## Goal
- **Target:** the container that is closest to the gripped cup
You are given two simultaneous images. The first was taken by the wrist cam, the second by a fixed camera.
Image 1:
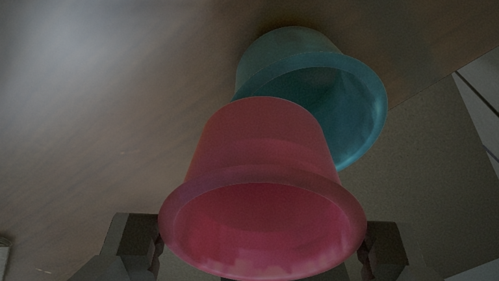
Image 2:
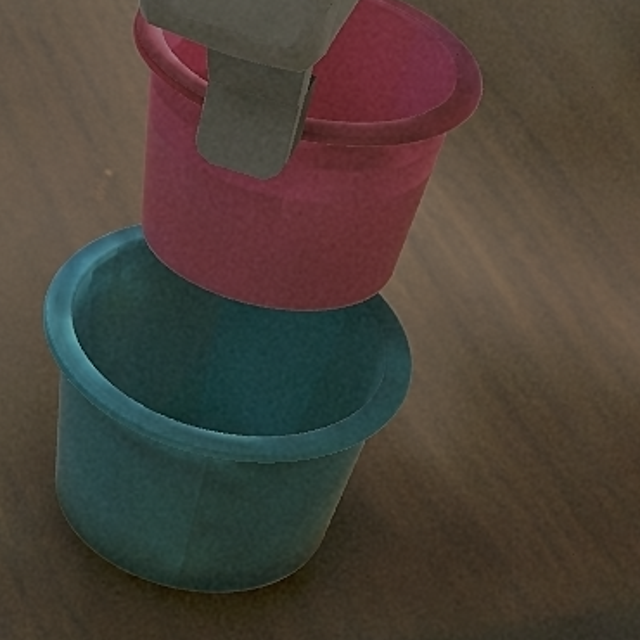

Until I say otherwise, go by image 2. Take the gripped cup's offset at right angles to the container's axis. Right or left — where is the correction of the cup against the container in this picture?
Left
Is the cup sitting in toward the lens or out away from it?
out
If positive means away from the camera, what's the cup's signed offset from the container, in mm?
+21 mm
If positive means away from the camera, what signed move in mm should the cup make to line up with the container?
-21 mm
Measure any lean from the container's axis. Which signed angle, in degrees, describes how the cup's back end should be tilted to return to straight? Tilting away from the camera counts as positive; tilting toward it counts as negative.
-8°
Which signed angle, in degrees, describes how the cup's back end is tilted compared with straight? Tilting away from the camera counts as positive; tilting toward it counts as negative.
+8°
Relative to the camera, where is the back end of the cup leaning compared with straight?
Away from the camera
